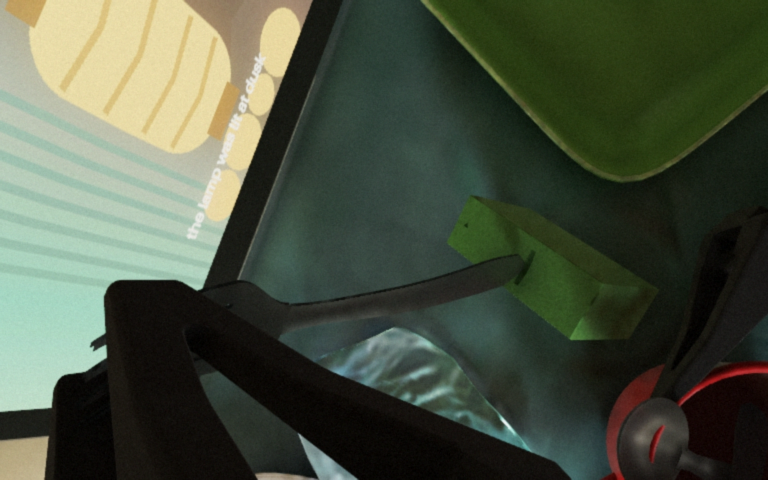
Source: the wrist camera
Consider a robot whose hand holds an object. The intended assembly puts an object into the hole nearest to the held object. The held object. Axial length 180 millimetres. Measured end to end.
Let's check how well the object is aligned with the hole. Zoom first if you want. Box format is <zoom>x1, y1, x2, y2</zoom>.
<zoom>410, 210, 540, 340</zoom>
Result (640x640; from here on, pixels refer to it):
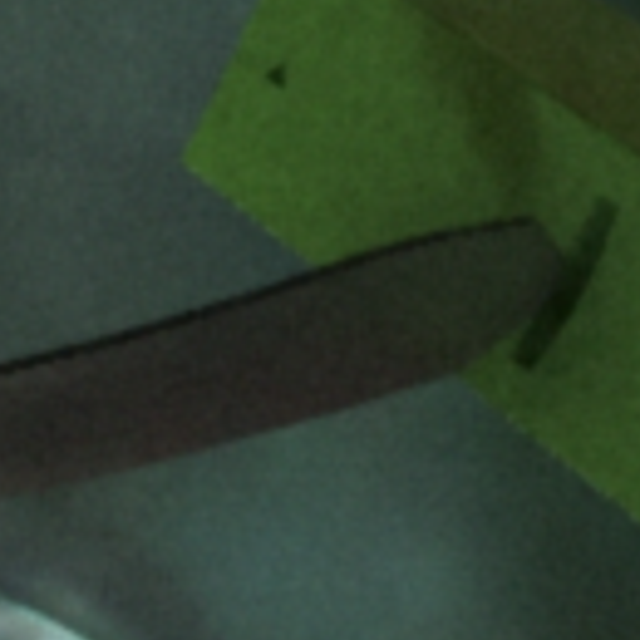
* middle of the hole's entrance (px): (567, 286)
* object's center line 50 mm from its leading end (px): (232, 353)
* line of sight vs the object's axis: 25.5°
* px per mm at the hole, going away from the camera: 10.3
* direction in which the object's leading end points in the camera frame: [0.61, -0.05, 0.79]
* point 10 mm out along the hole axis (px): (496, 277)
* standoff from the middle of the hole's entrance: 0.0033 m
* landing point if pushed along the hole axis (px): (570, 289)
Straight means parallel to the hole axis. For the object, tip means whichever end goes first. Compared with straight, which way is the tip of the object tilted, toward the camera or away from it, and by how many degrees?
Away from the camera, 10.3°
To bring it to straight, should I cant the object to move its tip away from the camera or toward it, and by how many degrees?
Tip toward the camera, 10.3°
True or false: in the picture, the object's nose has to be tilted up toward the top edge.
False
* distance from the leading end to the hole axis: 0.0003 m
